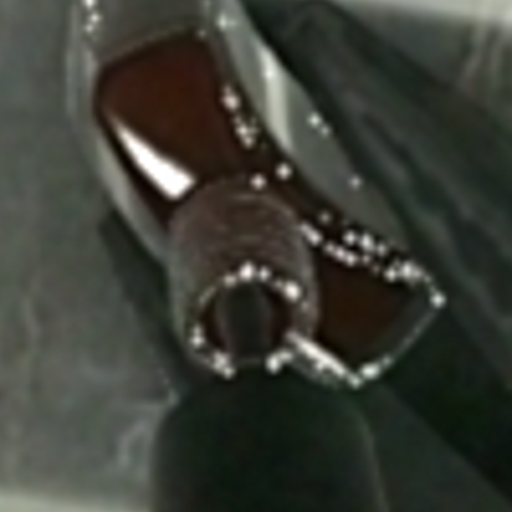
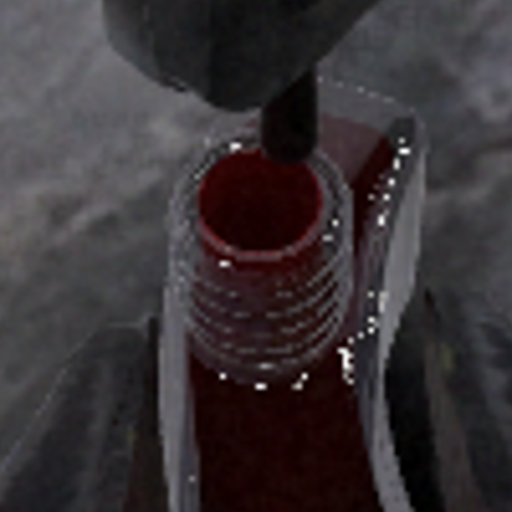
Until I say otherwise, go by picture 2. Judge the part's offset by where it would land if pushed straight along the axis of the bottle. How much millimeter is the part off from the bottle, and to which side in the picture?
2.1 mm to the right

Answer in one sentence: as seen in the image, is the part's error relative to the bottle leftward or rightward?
Its error is rightward.

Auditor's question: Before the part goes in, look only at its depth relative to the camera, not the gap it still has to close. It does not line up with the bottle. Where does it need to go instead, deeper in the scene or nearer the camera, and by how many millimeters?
Nearer the camera, 2.5 mm

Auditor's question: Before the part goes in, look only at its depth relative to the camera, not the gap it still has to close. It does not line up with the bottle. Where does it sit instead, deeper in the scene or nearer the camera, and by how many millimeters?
Deeper in the scene, 2.5 mm
